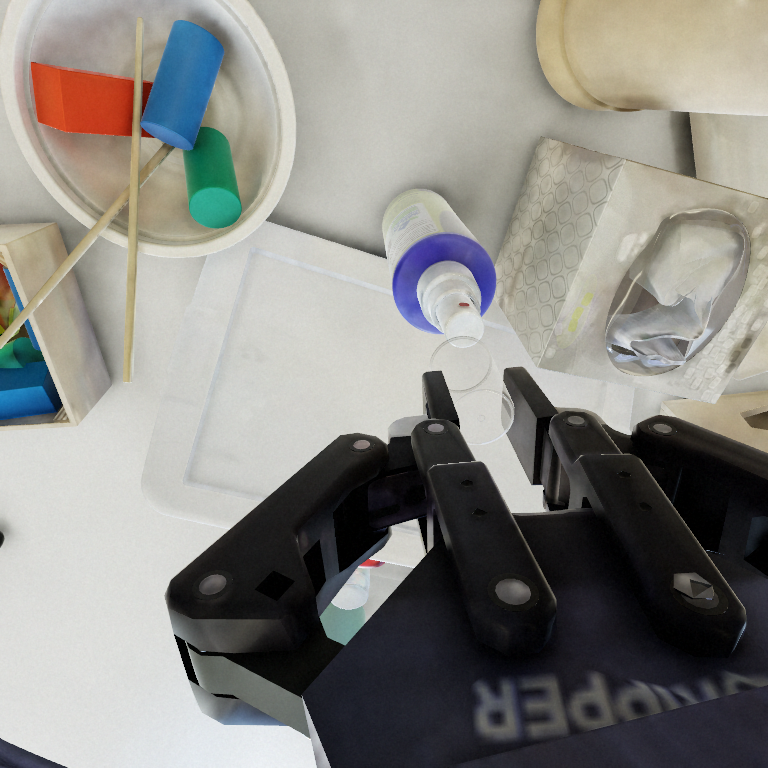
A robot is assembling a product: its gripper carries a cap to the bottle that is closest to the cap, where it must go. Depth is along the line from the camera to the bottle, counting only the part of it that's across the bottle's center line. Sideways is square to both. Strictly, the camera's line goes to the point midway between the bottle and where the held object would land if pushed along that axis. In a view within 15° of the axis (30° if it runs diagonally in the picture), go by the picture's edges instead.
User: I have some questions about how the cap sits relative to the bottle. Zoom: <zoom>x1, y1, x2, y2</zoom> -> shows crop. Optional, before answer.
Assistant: <zoom>340, 250, 530, 440</zoom>
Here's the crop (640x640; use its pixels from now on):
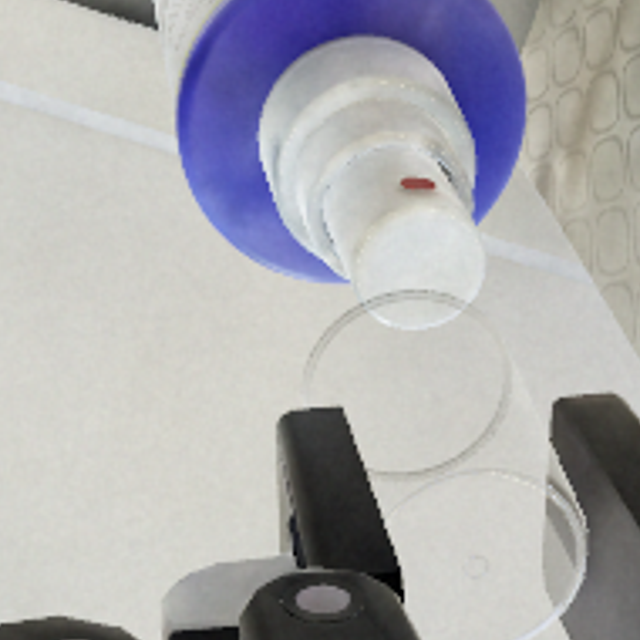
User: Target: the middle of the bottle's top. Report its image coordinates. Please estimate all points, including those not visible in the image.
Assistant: (420, 270)
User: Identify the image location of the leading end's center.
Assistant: (406, 387)
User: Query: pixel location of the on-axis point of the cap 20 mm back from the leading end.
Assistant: (440, 476)
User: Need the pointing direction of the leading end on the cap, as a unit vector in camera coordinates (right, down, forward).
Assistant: [-0.04, -0.47, 0.88]
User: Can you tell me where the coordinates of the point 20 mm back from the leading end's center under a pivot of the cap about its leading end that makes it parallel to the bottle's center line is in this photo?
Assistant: (441, 478)
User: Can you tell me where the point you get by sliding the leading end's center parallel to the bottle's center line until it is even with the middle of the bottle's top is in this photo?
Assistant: (379, 313)
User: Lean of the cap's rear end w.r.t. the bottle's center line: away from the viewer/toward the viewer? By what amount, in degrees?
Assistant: 1 degree toward
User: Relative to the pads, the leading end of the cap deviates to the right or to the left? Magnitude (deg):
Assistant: 1 degree left
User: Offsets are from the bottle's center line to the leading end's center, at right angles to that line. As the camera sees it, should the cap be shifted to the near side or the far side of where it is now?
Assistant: the near side
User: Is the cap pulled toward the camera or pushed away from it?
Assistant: pushed
